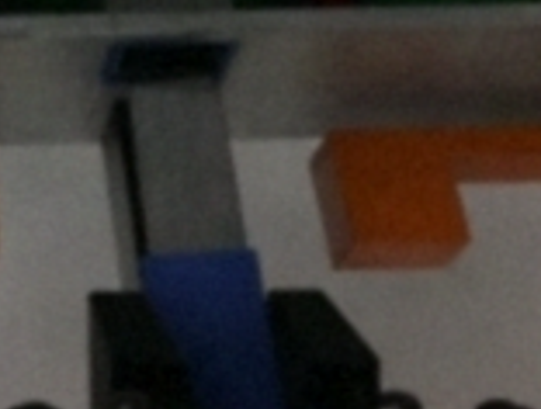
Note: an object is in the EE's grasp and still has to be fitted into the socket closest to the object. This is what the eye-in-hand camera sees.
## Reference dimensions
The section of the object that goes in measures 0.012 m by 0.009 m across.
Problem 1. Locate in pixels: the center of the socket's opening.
[168, 64]
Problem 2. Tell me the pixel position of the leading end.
[173, 88]
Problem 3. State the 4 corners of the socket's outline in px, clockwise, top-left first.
[125, 48], [224, 46], [210, 79], [115, 80]
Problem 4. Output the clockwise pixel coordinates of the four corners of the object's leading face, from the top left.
[129, 81], [213, 73], [216, 94], [134, 102]
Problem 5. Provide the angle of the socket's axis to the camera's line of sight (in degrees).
66.2°
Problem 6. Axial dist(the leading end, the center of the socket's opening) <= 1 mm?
no
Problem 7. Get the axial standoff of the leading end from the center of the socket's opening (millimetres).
3 mm
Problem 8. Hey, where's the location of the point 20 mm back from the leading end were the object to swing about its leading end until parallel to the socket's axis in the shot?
[198, 237]
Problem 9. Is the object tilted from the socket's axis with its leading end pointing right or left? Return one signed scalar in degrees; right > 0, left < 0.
0.8
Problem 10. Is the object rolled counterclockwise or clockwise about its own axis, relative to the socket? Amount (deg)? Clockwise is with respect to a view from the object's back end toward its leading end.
counterclockwise, 13.2°
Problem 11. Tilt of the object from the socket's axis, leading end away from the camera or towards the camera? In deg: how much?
towards, 2.3°
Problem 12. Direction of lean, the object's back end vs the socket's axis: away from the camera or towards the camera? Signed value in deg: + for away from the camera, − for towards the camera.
2.3
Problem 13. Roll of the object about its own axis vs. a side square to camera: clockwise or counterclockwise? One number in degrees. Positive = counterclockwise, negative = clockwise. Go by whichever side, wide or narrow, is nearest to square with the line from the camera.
0.5
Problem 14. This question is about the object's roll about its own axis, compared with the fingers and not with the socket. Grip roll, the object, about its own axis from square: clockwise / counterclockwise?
counterclockwise
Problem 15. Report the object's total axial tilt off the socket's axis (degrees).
2.4°
